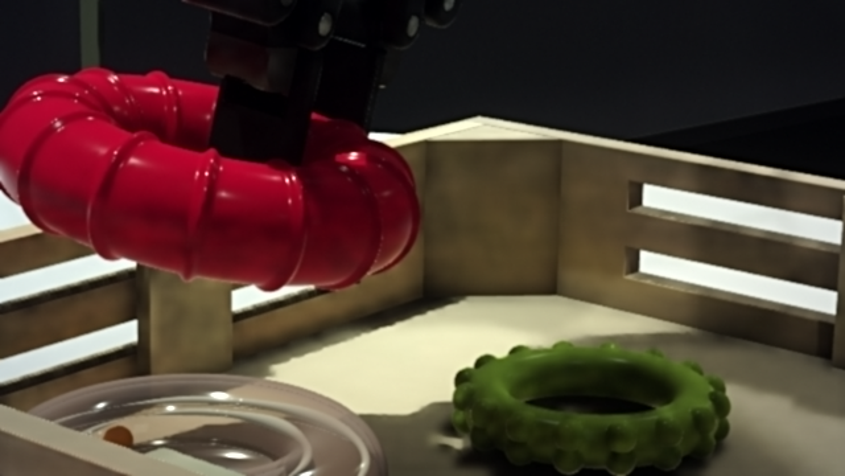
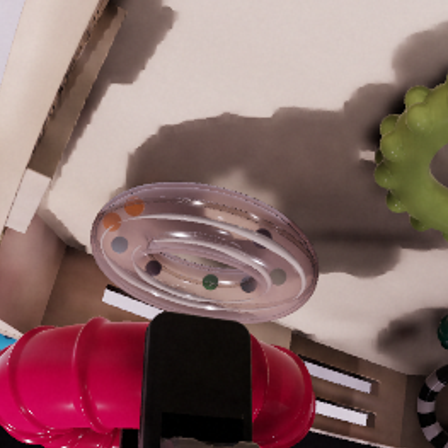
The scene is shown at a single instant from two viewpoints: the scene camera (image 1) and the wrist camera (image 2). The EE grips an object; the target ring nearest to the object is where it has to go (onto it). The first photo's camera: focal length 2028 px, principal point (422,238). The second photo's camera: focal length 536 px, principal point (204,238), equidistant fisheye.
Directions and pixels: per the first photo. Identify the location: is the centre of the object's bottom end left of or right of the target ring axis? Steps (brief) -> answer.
Leading end at (196,234), target ring at (186,424)
Gap along the axis ≈ 34.6 mm
Pushed straight on, it lands at (197,384)
Its miss has a component of 11.3 px right
Scale that way ≈ 4.62 px/mm
Offset = 11.3 / 4.62 = 2.4 mm
Answer: right

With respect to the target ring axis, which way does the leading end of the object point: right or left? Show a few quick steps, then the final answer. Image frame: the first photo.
Leading end at (196,234)
20 mm back along its center line: (213,147)
If it were straight, that would be at (195,145)
The difference has a component of 18.5 px right
At about 4.63 px/mm, that's 18.5 / 4.63 = 4.0 mm
Its back end leans asin(4.0 / 20) = 12° that way, so its leading end points left
Answer: left

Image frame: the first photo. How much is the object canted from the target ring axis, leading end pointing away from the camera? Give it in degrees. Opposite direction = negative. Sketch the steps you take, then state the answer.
If it were straight, the object would be seen about 75° from end-on
It's seen about 74° from end-on
Its back end leans 75 - 74 = 1° closer to the camera, so its leading end points farther from the camera
Answer: 1

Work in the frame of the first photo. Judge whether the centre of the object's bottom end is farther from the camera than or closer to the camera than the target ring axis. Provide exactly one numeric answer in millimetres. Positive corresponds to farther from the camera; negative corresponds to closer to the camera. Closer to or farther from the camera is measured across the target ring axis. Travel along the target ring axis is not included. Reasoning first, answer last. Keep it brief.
The first photo: leading end at (196,234), target ring at (186,424)
The second photo: leading end at (152,360), target ring at (196,289)
Let g be the gap along the axis, d the offset away from the first photo's camera, and s the offset to the right in the first photo
s ≈ 2.4 mm
In the first photo it looks 41.4 mm out along the axis: 0.94 g + 0.34 d = 41.4
In the second photo it looks 23.3 mm out along the axis: 0.93 g - 0.33 d - 0.14 s = 23.3
Solving: g = 34.6 mm, d = 26.0 mm
Answer: 26.0
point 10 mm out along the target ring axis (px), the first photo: (186,379)
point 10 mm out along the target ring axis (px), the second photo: (190,315)
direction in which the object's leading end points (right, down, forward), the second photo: [0.01, -0.87, 0.49]
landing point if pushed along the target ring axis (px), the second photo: (178,256)
